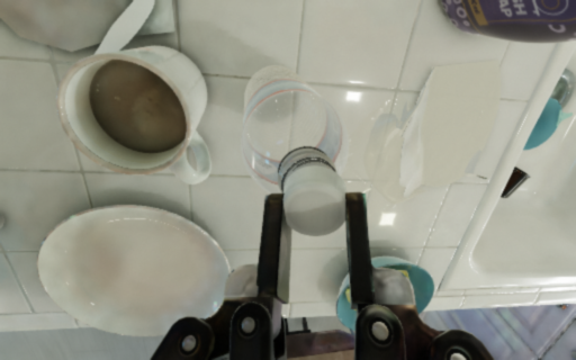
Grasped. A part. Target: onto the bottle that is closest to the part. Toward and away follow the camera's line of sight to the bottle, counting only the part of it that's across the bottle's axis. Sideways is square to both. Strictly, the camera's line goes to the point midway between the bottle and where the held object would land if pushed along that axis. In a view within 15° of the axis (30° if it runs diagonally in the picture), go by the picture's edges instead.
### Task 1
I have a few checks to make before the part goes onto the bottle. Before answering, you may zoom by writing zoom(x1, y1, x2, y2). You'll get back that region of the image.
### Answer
zoom(270, 130, 390, 250)
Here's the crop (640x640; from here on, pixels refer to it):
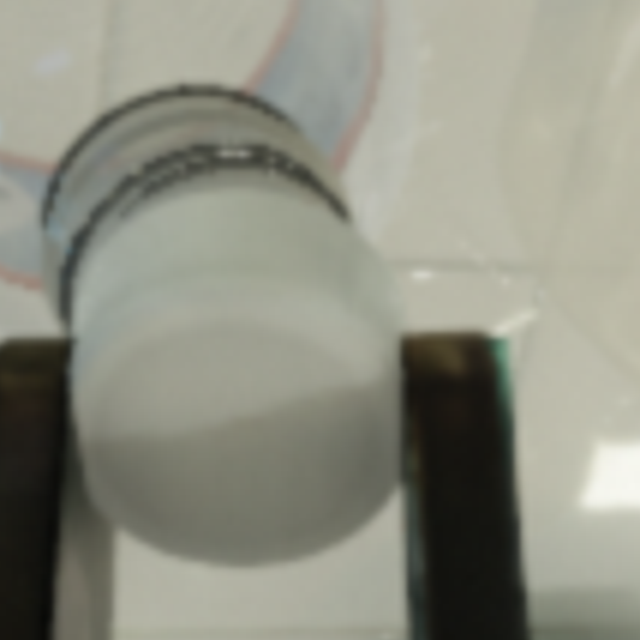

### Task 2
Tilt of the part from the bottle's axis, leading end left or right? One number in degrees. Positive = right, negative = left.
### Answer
14.0

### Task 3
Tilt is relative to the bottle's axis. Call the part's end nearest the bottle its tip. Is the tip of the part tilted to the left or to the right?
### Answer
The tip is tilted to the right.
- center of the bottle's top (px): [223, 318]
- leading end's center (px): [239, 335]
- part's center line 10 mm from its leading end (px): [234, 415]
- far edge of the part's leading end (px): [288, 462]
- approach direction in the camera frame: [-0.12, -0.47, 0.87]
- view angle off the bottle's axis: 32.5°
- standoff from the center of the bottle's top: 5.2 mm
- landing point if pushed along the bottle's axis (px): [225, 301]
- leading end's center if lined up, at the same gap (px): [236, 352]
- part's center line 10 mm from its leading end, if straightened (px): [268, 407]
